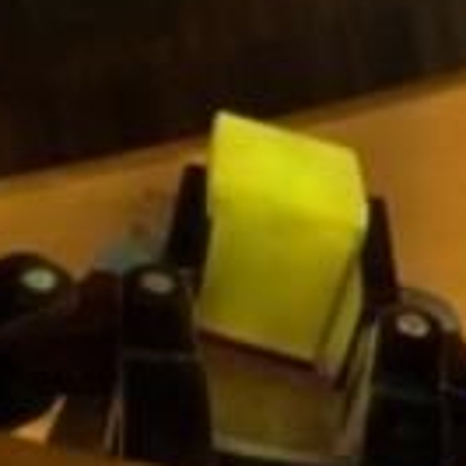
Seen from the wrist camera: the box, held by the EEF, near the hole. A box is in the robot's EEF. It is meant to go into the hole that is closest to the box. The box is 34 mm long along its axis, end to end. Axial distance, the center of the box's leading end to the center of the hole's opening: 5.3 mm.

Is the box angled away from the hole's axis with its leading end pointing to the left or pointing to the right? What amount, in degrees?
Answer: 0 deg

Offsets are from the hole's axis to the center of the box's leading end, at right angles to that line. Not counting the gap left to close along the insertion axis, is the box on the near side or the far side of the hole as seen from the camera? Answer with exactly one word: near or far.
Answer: near

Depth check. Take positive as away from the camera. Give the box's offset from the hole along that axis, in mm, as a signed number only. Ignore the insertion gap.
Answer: -4
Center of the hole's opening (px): [264, 311]
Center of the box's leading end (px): [250, 300]
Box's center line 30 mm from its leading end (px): [282, 186]
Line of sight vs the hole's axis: 49 deg
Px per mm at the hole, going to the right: 4.7
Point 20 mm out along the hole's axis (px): [285, 240]
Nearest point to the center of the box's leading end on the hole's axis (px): [270, 293]
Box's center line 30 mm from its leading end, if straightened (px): [282, 185]
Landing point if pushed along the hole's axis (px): [245, 318]
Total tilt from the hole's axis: 0 deg
